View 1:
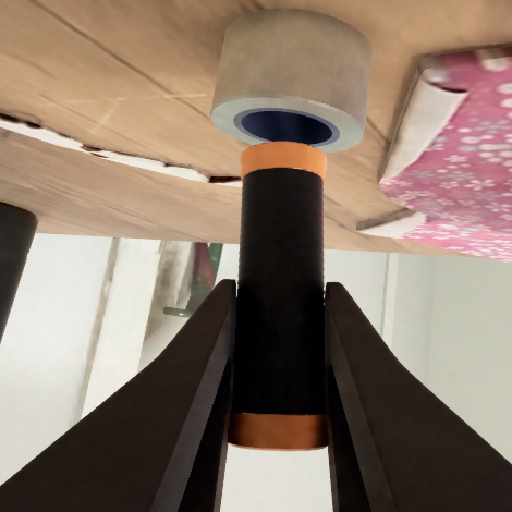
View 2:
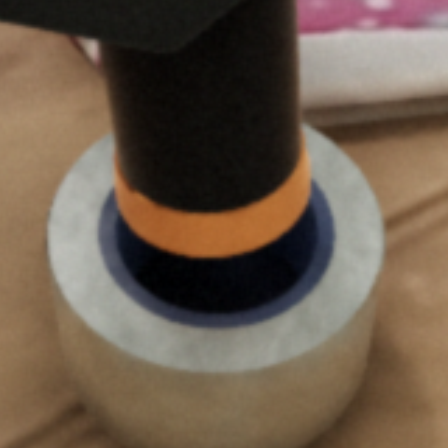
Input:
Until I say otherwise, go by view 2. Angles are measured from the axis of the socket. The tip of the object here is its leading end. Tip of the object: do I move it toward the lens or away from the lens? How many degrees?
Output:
Away from the lens, 6°
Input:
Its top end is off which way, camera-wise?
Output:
Away from the camera.
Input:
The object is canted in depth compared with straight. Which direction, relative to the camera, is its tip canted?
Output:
Toward the camera
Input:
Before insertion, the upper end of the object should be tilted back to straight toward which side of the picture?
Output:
Right
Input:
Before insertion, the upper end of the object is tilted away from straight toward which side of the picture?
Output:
Left
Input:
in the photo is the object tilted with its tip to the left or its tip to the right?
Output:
right
